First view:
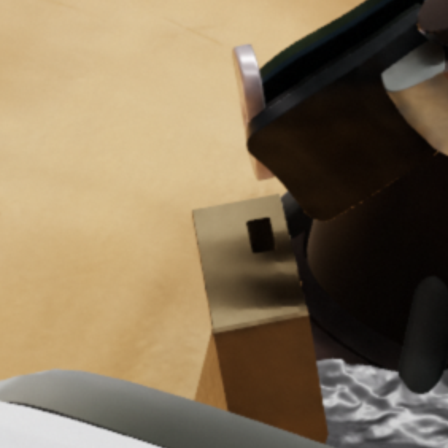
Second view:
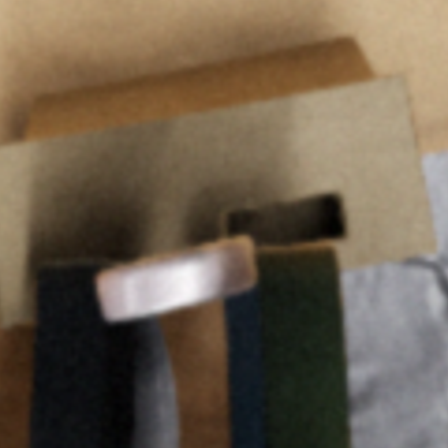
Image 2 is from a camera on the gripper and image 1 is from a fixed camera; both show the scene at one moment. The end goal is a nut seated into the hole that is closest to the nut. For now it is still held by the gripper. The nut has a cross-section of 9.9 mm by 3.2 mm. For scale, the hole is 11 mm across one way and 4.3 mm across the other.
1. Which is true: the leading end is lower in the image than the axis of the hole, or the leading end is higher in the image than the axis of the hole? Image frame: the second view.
lower

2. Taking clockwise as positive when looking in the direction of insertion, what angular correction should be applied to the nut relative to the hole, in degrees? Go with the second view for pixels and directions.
3.7°

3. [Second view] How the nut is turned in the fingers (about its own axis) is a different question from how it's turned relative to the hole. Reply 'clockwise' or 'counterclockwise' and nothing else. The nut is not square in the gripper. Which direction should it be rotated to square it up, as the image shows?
clockwise

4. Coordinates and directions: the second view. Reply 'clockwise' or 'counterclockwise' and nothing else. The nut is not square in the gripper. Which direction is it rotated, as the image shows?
counterclockwise

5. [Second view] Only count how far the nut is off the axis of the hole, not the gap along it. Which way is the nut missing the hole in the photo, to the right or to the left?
It's missing it to the left.

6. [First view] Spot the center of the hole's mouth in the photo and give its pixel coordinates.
(261, 235)

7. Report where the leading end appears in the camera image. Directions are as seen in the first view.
(263, 174)

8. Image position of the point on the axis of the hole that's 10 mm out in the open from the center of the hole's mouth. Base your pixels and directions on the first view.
(252, 187)

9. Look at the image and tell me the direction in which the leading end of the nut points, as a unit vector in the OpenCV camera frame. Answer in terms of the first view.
[0.11, 0.85, 0.51]

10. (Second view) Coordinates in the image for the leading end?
(194, 268)

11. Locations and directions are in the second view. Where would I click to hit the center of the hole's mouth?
(283, 225)

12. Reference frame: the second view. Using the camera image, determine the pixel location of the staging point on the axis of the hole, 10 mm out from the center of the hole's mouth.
(282, 226)

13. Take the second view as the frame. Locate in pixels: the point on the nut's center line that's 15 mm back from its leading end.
(180, 277)

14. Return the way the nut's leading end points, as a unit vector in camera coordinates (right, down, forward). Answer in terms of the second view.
[0.09, 0.22, 0.97]

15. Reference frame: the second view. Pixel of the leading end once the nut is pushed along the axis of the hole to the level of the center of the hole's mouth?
(206, 262)

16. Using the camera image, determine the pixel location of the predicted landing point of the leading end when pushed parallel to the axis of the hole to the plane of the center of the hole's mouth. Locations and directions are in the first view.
(277, 254)
